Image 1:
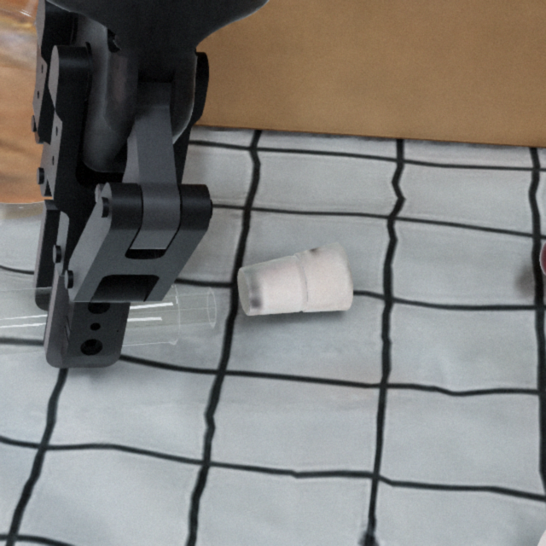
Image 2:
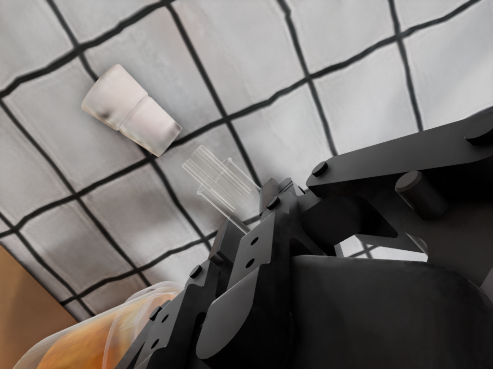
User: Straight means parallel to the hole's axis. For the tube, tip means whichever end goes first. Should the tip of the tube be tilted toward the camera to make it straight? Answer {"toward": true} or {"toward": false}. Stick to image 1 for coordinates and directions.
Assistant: {"toward": true}

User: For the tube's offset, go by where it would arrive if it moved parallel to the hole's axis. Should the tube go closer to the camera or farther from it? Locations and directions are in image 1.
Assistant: Closer

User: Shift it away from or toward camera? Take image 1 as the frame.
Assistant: Toward

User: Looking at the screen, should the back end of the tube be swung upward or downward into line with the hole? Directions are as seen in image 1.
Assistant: downward

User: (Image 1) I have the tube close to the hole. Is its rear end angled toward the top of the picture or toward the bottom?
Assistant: Top

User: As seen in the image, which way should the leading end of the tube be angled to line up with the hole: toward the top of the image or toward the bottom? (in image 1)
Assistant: top

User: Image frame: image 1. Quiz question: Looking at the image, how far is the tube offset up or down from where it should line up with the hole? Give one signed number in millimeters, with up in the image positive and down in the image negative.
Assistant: -3 mm
